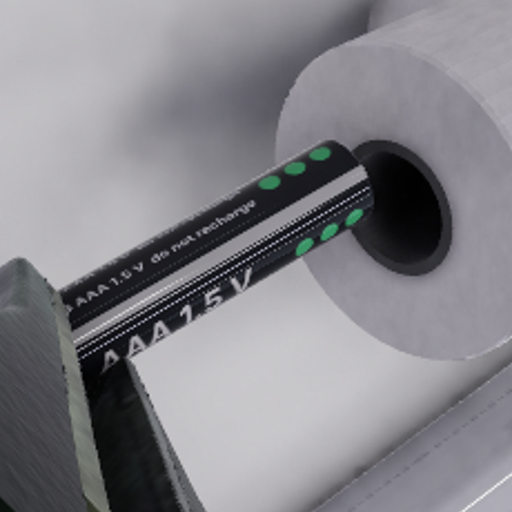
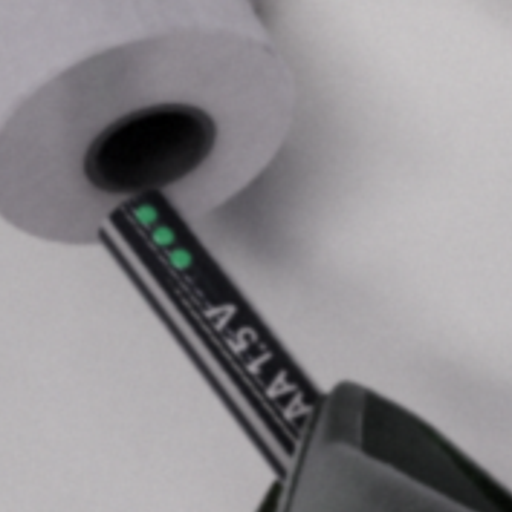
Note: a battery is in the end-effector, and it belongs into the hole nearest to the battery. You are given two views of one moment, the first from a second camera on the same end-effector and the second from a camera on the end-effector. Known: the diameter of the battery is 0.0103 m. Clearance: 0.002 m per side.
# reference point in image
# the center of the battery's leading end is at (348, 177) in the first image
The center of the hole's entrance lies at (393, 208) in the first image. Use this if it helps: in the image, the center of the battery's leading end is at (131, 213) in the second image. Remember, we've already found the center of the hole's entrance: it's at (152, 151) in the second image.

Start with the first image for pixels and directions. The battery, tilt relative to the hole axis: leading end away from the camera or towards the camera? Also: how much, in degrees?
Towards, 15 deg

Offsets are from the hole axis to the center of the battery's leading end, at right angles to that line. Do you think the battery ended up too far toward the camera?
Yes

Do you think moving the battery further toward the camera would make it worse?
Yes

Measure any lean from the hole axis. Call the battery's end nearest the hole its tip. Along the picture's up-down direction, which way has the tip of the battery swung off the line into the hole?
Upward

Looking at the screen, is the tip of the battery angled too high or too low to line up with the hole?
Too high
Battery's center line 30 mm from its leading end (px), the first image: (130, 303)
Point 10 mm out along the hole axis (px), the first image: (336, 240)
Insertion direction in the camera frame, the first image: [0.77, -0.41, 0.50]
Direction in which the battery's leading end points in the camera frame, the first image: [0.83, -0.49, 0.26]
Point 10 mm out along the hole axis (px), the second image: (181, 212)
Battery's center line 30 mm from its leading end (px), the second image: (276, 401)
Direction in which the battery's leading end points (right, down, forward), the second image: [-0.63, -0.75, 0.21]
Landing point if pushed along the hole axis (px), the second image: (116, 178)
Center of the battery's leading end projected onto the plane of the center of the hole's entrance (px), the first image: (382, 159)

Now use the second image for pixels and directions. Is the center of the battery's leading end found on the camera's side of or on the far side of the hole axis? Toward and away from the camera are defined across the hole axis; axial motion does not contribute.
Far side

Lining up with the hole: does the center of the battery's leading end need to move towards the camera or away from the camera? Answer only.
Towards

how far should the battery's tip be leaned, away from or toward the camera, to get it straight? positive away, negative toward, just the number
+9°

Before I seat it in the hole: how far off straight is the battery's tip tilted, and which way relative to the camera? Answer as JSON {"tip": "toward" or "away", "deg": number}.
{"tip": "toward", "deg": 9}
